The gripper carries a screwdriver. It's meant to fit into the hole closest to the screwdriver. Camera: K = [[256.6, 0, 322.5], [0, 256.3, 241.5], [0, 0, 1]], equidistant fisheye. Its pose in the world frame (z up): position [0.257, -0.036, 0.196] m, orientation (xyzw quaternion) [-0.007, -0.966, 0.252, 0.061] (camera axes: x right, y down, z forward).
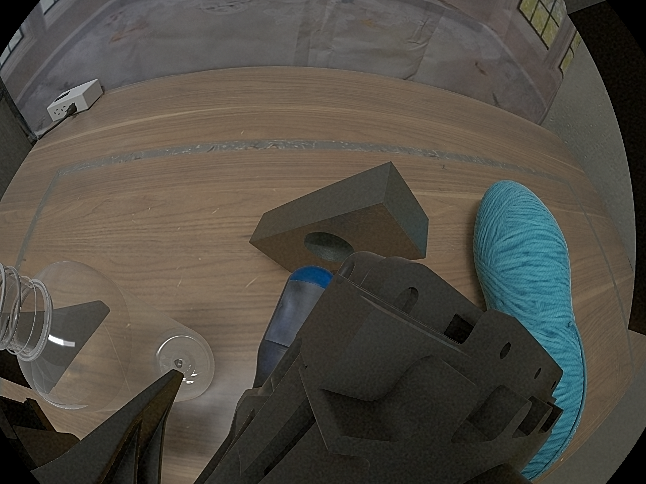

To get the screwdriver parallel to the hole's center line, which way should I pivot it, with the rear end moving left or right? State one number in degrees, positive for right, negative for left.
1
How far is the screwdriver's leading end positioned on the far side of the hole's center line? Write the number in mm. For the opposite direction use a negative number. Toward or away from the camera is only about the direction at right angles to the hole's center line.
0.3
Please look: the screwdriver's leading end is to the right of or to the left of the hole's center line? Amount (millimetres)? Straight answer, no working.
Left, 0.1 mm
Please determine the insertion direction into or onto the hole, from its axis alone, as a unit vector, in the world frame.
[-0.34, -0.94, 0.00]
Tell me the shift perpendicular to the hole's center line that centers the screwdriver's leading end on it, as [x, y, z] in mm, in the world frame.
[-0.1, 0.0, 0.3]
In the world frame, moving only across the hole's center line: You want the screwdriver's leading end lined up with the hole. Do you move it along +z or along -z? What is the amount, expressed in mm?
+z, 0.3 mm
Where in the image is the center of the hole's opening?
(328, 248)
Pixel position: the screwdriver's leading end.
(320, 270)
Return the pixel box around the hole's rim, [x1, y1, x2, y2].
[303, 232, 354, 261]
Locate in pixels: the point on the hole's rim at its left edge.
(303, 239)
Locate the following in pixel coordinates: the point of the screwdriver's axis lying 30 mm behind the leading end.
(304, 315)
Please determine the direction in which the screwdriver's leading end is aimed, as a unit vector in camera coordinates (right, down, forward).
[0.31, -0.81, 0.50]
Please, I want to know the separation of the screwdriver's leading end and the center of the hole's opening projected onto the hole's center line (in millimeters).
16.8 mm
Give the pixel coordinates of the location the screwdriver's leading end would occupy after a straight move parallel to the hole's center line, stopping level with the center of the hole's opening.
(328, 248)
